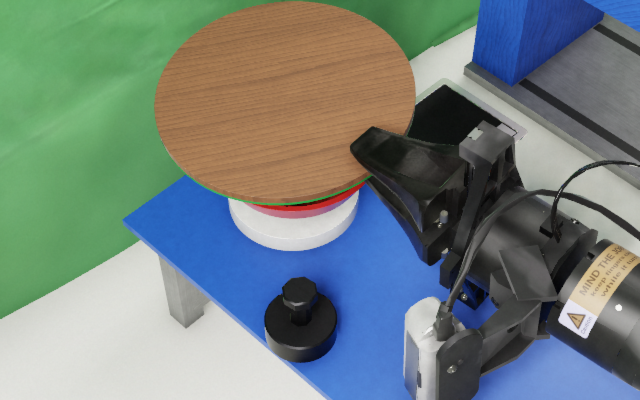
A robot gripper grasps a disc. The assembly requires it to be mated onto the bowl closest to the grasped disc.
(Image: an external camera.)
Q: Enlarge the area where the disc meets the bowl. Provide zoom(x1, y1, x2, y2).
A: zoom(80, 0, 470, 390)
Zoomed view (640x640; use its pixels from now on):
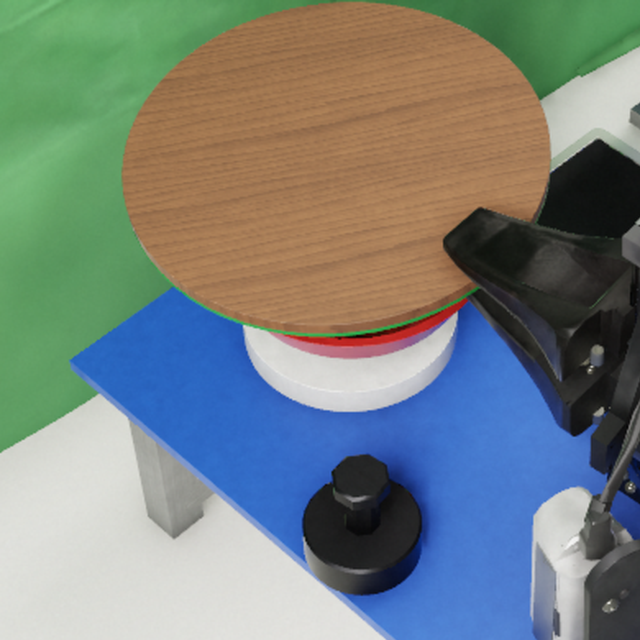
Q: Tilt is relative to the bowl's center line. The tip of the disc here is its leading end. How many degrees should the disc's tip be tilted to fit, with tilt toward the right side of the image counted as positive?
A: -3°
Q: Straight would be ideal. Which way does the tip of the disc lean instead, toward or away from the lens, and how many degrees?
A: Away from the lens, 4°
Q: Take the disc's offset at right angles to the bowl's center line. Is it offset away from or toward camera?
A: Away
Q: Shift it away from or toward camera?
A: Toward
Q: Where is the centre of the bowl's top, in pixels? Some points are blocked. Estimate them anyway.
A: (351, 237)
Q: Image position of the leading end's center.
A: (337, 164)
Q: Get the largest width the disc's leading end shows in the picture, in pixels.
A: 425 px
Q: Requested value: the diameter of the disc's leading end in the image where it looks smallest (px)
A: 319 px
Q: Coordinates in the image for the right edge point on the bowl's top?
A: (494, 232)
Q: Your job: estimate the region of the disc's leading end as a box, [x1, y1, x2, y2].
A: [125, 14, 550, 337]
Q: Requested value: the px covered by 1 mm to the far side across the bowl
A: 2.0
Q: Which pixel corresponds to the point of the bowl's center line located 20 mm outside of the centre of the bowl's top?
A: (350, 199)
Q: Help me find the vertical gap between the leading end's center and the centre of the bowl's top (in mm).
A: 23.9 mm
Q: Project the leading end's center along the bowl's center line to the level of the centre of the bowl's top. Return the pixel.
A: (338, 210)
